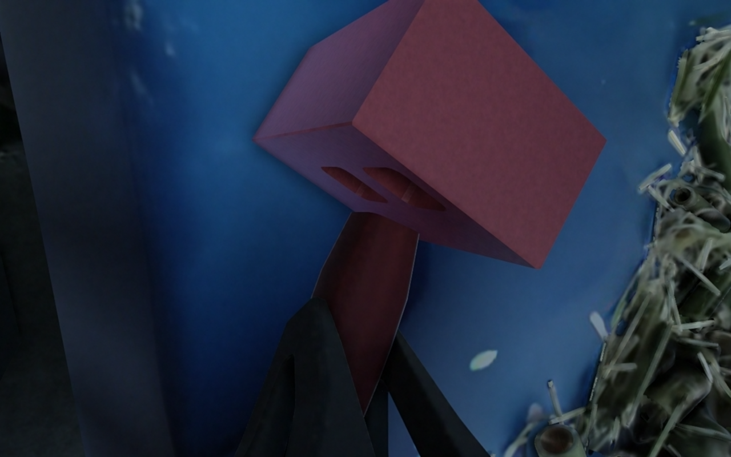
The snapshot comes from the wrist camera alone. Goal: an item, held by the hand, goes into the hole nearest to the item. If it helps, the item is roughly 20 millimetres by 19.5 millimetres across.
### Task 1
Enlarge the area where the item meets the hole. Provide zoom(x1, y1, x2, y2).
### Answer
zoom(280, 80, 570, 370)
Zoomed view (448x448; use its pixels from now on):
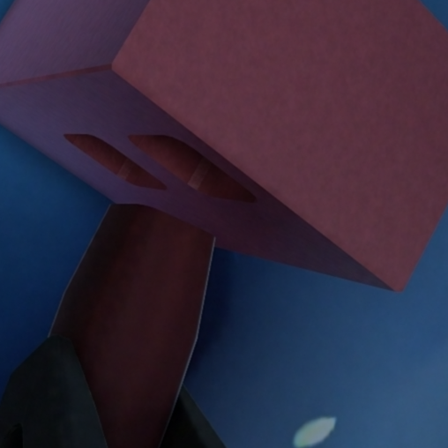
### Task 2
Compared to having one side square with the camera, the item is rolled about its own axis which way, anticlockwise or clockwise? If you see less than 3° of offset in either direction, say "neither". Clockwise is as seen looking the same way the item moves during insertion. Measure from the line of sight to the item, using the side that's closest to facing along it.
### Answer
Clockwise
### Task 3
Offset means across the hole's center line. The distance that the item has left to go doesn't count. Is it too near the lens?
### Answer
Yes
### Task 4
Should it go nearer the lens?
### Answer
No
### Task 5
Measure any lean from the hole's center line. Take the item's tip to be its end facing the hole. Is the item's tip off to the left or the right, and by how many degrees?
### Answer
The left, 11°
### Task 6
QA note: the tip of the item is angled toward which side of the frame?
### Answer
Left
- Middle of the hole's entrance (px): [191, 168]
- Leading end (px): [161, 220]
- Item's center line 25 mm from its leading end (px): [114, 357]
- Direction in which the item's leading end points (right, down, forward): [0.33, -0.93, 0.14]
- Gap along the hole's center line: 11.3 mm
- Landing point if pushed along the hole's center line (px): [193, 166]
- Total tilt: 11°
